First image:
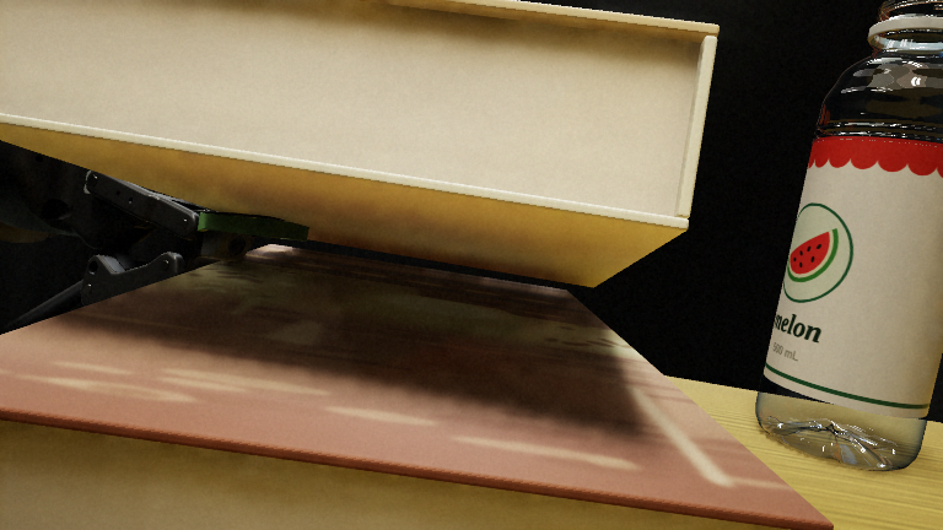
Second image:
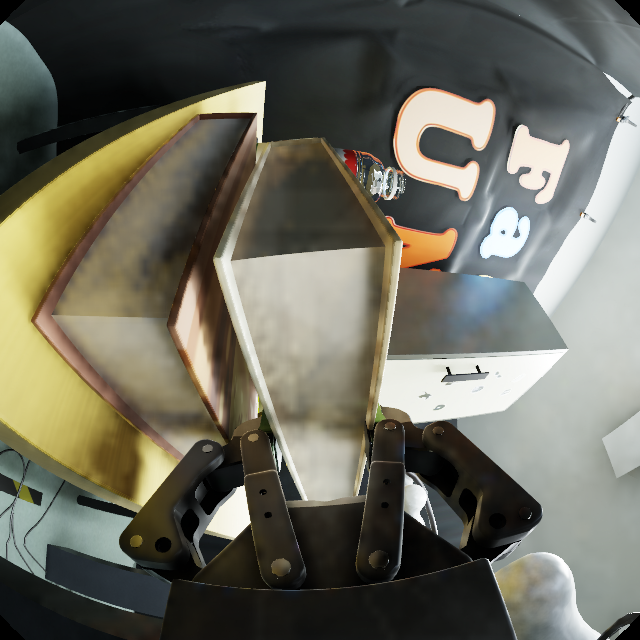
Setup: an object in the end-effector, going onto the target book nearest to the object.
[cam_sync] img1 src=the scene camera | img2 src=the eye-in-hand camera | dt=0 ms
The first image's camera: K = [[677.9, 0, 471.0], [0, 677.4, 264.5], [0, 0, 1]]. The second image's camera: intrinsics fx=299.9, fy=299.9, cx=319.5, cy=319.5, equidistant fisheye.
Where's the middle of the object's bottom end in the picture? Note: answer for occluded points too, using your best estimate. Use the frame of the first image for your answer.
(395, 236)

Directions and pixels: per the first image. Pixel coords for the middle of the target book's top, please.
(406, 311)

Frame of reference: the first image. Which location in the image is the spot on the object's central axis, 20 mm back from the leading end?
(405, 184)

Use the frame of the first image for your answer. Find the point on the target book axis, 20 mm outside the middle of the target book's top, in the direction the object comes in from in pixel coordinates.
(414, 258)

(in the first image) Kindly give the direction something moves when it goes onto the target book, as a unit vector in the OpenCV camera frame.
[-0.16, 0.98, 0.11]

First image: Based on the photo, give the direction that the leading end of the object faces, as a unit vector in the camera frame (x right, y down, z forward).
[-0.17, 0.98, -0.06]

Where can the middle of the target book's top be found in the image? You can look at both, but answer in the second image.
(248, 345)

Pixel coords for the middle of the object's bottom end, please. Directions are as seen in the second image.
(284, 349)

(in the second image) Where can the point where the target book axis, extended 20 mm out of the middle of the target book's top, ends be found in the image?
(276, 346)

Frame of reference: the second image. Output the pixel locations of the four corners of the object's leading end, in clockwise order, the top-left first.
(266, 142), (298, 365), (308, 512), (211, 258)

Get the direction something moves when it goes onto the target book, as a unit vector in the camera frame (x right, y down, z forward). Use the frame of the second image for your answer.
[-0.99, -0.02, -0.15]

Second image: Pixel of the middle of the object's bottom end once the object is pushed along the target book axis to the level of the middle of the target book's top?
(246, 348)

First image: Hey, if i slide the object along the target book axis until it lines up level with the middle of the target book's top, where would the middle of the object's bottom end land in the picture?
(385, 303)

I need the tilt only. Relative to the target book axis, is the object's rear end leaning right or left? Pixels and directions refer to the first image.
Right

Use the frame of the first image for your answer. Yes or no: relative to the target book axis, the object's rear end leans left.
No

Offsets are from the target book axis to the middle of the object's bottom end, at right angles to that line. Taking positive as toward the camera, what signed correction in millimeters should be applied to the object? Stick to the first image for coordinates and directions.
+9 mm

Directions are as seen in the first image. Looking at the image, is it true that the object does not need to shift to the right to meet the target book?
No

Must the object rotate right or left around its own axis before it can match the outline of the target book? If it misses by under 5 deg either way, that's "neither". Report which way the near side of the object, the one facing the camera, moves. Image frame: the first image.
Right

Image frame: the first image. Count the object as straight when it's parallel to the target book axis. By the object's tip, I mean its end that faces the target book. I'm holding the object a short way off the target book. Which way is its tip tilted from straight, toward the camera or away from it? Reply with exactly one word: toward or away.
toward

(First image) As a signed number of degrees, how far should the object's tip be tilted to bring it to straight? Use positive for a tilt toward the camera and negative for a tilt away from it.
-10°

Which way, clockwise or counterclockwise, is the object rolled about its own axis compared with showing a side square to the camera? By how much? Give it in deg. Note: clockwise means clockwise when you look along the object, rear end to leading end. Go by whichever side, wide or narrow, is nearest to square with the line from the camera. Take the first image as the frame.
Clockwise, 13 deg
